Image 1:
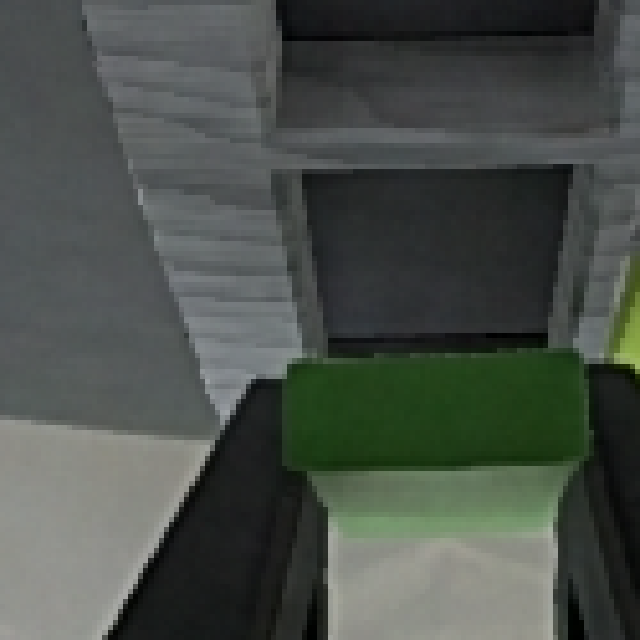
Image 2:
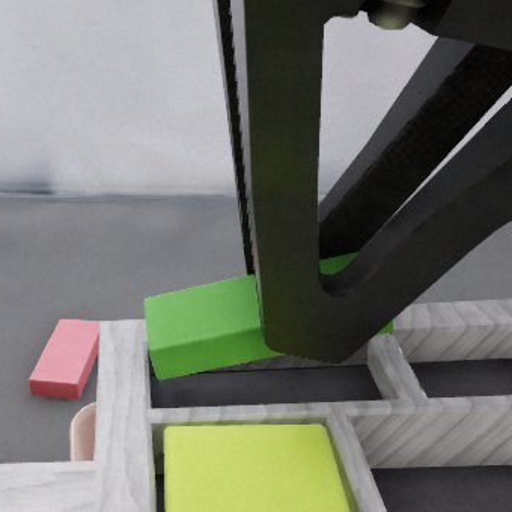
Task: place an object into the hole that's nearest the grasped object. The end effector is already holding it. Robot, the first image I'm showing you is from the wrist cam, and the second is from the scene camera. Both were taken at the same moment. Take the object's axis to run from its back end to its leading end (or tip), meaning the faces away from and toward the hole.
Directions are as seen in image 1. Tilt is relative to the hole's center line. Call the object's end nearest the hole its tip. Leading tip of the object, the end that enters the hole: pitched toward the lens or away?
Toward the lens
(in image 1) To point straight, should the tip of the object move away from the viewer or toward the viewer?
away
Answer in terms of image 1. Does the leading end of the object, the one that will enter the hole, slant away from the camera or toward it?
toward
